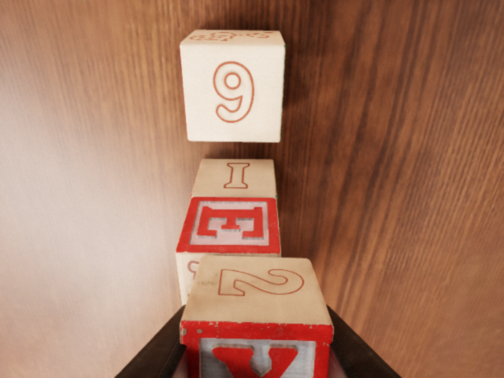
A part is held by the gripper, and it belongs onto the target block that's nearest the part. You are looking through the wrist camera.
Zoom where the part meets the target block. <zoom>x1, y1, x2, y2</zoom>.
<zoom>60, 118, 320, 378</zoom>
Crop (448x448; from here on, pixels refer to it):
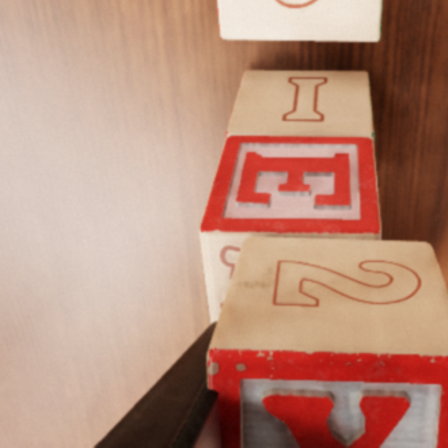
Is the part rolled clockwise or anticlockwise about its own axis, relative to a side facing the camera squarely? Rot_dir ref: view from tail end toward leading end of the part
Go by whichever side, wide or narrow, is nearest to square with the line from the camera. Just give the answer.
Clockwise
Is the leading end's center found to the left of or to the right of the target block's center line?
Right
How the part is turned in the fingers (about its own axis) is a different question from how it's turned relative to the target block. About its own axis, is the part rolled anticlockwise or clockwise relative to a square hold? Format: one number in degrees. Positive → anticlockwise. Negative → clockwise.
-1.5
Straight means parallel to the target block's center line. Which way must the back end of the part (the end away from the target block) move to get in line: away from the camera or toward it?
Away from the camera
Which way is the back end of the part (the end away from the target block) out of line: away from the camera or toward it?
Toward it
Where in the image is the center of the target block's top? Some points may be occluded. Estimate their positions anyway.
(291, 300)
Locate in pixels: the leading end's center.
(335, 321)
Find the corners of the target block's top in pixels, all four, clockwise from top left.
(196, 230), (382, 233), (374, 360), (213, 358)
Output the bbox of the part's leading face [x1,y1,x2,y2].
[242, 234, 433, 402]
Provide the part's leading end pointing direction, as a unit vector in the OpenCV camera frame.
[0.00, -0.25, 0.97]
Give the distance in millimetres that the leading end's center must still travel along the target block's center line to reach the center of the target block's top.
4.7 mm
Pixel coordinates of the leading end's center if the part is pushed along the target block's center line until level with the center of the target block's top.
(335, 299)
